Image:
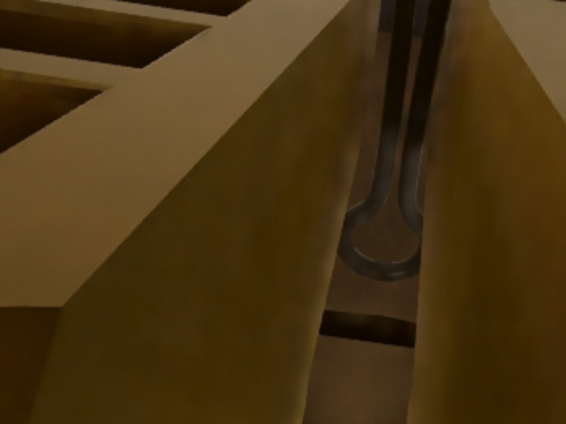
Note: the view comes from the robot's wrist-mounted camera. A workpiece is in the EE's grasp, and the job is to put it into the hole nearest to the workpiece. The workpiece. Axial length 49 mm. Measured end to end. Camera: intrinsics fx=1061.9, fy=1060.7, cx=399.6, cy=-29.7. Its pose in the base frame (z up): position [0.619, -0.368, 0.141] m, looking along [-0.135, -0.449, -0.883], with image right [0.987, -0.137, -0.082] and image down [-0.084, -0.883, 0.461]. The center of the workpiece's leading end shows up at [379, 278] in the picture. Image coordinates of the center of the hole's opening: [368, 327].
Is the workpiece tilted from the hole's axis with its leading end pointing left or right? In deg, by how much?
left, 1°

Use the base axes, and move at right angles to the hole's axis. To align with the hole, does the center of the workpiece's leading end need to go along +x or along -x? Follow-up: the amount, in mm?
-x, 0.3 mm

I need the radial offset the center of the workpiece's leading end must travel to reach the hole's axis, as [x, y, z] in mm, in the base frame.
[-0.3, 0.1, -2.8]

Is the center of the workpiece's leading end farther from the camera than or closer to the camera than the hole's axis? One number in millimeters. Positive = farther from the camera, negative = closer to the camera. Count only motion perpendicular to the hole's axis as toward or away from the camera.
-2.8

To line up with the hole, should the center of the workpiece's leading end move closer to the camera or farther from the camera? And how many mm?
farther, 2.8 mm

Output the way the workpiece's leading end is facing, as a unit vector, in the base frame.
[-0.26, -0.97, -0.01]

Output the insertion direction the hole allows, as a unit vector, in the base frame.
[-0.25, -0.97, 0.00]

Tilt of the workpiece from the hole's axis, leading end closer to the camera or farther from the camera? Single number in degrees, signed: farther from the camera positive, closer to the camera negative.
0

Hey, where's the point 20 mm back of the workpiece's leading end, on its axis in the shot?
[410, 74]

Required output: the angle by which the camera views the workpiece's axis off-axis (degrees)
46°

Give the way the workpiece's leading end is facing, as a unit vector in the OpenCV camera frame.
[-0.12, 0.87, 0.47]

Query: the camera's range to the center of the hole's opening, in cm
9.7 cm

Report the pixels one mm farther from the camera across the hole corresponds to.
8.8

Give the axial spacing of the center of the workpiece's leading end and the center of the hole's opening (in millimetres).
8.5 mm

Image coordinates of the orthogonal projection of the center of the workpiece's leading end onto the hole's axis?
[378, 254]

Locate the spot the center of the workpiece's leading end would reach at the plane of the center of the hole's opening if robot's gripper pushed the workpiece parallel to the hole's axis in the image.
[369, 353]

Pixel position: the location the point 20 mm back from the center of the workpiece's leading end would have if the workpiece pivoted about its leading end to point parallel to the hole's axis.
[407, 73]

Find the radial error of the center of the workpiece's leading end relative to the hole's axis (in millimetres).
2.8 mm
